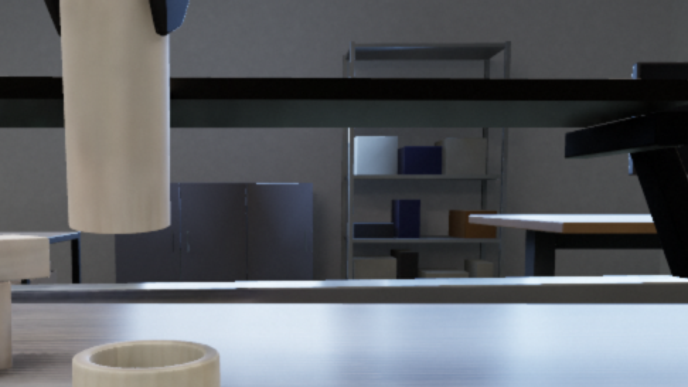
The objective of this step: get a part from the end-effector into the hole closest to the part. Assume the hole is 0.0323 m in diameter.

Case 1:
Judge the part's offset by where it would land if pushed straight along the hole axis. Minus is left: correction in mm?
7 mm

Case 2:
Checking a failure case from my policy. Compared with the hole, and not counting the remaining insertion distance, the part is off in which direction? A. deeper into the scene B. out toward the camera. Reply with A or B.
A

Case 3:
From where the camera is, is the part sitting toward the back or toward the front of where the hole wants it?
back

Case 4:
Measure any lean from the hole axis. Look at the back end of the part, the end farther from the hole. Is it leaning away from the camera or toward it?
Toward it

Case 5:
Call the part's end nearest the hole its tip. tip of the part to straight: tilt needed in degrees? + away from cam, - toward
-8°

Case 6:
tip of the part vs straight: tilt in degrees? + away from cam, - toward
+8°
